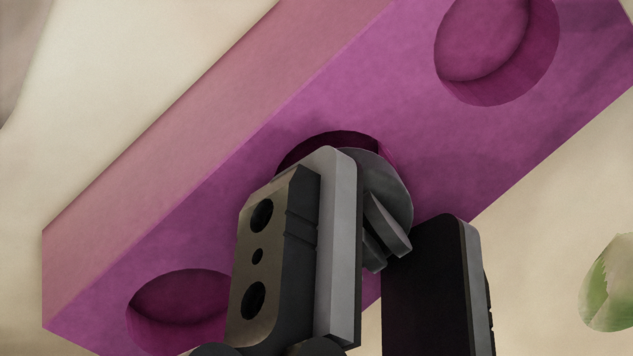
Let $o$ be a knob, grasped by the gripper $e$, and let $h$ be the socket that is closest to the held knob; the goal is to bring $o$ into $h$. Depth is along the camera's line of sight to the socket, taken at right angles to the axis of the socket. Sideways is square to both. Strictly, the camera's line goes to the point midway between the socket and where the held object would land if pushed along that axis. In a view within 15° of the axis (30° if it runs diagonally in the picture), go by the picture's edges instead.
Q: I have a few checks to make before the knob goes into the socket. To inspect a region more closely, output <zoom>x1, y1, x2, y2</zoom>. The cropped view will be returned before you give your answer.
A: <zoom>190, 80, 450, 340</zoom>
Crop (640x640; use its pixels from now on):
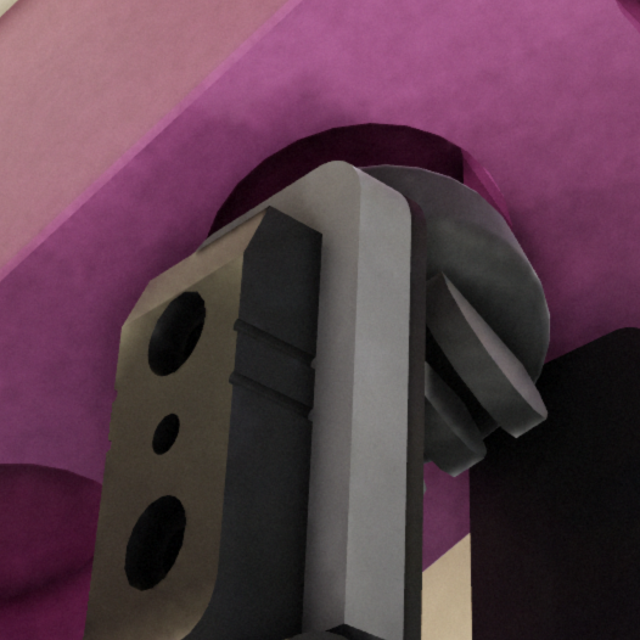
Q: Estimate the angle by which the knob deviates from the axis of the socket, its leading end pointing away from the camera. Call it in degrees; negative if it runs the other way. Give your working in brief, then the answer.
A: If it were straight, the knob would be seen about 40° from end-on
It's seen about 41° from end-on
Its rear end leans 41 - 40 = 1° away from the camera, so its leading end points toward the camera
=> -1
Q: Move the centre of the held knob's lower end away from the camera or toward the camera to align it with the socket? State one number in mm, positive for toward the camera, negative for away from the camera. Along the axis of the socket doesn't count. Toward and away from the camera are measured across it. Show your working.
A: Leading end at (373, 289), socket at (361, 265)
Gap along the axis ≈ 1.3 mm
Pushed straight in, it lands at (368, 281)
Its miss has a component of 18.5 px away from the camera
Scale that way ≈ 8.78 px/mm
Offset = 18.5 / 8.78 = 2.1 mm
=> 2.1
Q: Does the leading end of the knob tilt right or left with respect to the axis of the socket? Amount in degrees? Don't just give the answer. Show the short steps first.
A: Leading end at (373, 289)
20 mm back along its center line: (442, 442)
If it were straight, that would be at (454, 433)
The difference has a component of 14.5 px left
At about 12.69 px/mm, that's 14.5 / 12.69 = 1.1 mm
Its rear end leans asin(1.1 / 20) = 3° that way, so its leading end points right
=> 3° right
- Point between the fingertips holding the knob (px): (449, 375)
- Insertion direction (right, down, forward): [-0.29, -0.55, 0.79]
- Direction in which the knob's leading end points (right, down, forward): [-0.25, -0.58, 0.78]
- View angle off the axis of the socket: 40°
